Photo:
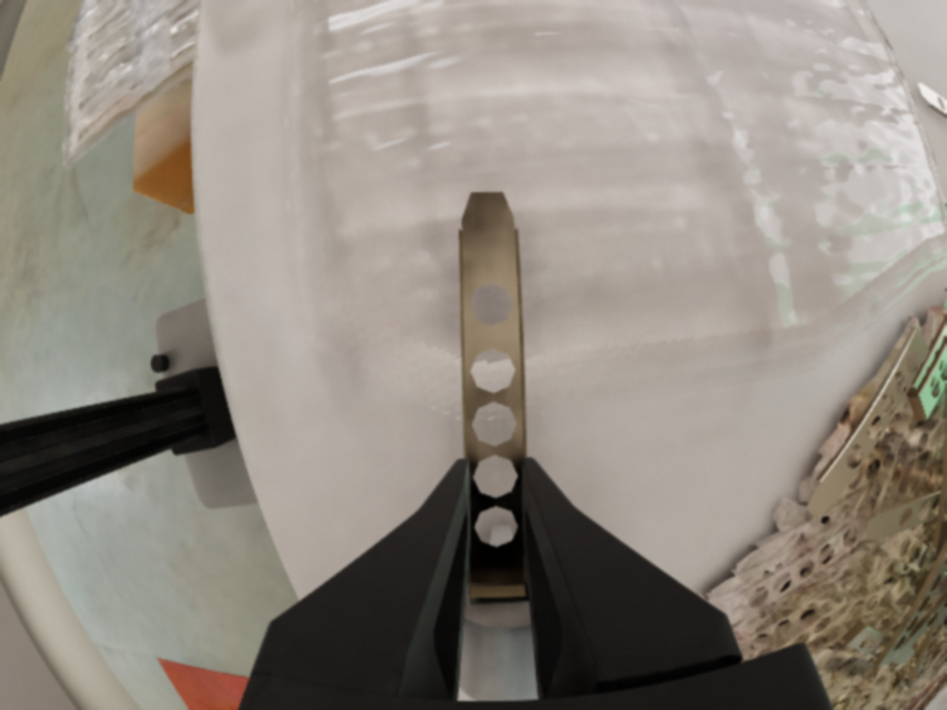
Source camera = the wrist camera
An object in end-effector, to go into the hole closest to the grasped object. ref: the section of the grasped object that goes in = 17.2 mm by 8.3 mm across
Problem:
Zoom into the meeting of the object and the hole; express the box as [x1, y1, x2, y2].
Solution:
[270, 330, 590, 650]
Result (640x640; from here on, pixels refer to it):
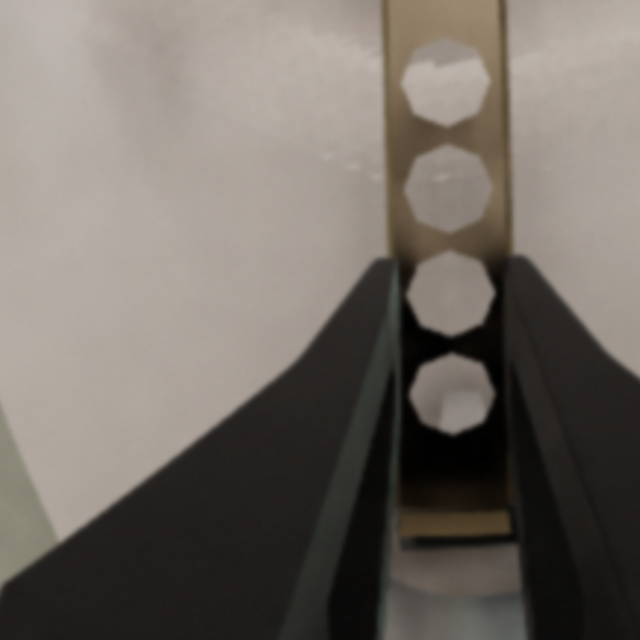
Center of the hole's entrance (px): (474, 522)
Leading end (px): (454, 522)
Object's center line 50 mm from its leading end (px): (449, 185)
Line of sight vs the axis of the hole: 55°
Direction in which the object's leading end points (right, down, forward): [0.03, 1.00, -0.07]
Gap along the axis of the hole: 3 mm
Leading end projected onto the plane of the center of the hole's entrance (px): (455, 539)
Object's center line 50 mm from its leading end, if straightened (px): (443, 192)
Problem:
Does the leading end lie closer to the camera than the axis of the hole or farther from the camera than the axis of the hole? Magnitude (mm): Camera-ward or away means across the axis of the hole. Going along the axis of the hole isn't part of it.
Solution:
Closer, 4 mm
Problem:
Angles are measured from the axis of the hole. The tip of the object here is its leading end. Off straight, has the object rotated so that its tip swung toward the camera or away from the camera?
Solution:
Toward the camera
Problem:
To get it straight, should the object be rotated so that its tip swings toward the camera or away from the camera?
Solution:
Away from the camera
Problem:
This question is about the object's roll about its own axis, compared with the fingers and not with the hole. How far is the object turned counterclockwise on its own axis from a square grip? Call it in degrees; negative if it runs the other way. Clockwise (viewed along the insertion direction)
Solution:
1
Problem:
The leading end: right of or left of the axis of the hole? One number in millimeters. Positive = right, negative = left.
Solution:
-3
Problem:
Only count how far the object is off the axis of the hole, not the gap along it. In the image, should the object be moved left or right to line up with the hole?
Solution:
Right
